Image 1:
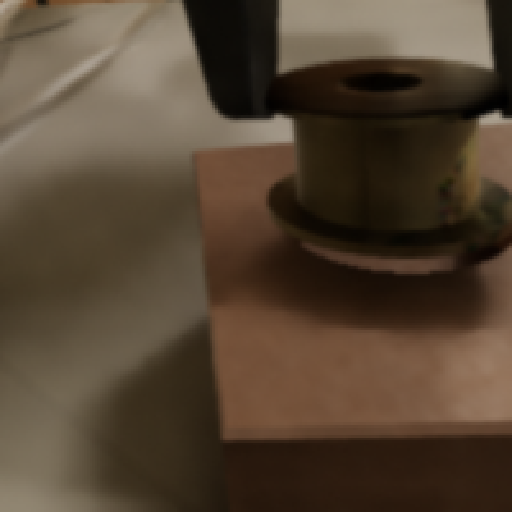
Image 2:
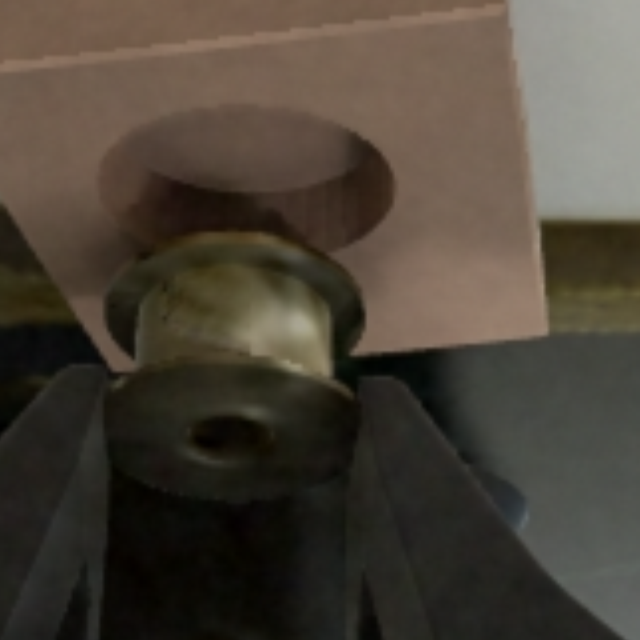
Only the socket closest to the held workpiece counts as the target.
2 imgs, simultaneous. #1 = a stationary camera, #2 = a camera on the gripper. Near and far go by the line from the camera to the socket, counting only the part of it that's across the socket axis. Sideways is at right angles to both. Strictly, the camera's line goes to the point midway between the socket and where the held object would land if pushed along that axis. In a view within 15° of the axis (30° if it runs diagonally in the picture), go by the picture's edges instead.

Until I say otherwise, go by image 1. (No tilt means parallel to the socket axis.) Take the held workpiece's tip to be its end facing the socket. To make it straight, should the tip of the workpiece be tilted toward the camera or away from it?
The tip should be tilted 7° away from the camera.
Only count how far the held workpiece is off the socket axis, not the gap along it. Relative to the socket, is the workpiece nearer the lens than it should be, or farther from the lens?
Nearer
